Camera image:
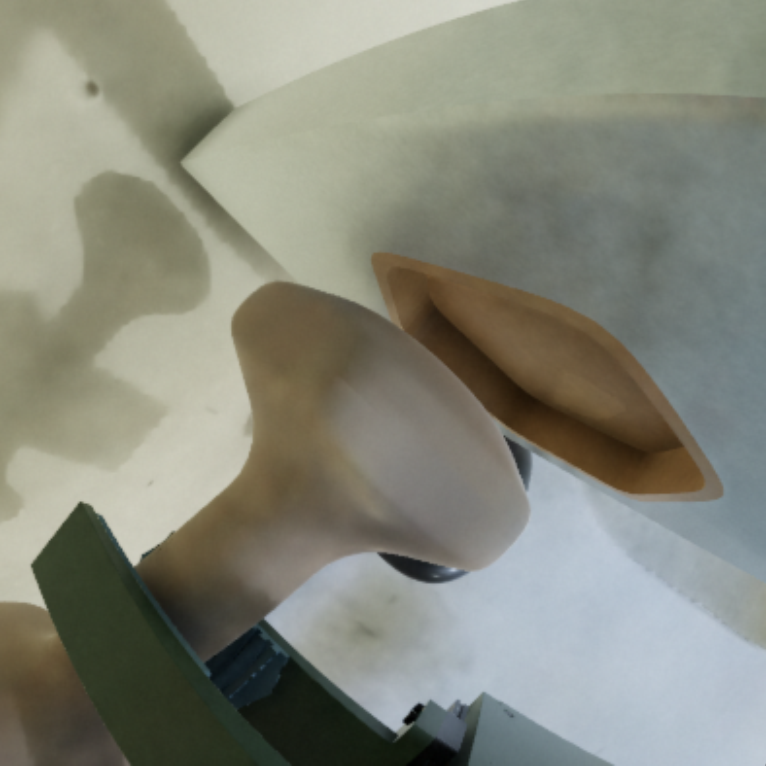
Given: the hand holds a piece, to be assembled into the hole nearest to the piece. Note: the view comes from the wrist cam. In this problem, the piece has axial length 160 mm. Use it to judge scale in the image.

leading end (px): [429, 375]
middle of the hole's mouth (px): [531, 399]
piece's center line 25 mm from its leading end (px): [346, 460]
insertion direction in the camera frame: [0.64, -0.75, 0.14]
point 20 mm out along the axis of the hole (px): [474, 479]
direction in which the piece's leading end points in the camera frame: [0.71, -0.69, 0.15]
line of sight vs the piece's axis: 78°
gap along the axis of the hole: 8.3 mm
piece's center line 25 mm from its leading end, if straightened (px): [354, 467]
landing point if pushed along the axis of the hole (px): [452, 344]

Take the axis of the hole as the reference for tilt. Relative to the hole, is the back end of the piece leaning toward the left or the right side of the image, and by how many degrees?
Toward the left side, 5 degrees

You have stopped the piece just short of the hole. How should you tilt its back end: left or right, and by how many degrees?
Right, 5°

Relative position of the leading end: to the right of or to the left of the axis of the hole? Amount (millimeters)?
20.9 mm left

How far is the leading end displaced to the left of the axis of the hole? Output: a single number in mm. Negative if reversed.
+20.9

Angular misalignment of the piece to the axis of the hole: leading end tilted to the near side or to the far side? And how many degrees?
3° to the far side

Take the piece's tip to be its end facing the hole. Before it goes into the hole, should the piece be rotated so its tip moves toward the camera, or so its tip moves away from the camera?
It should be rotated so its tip moves toward the camera.
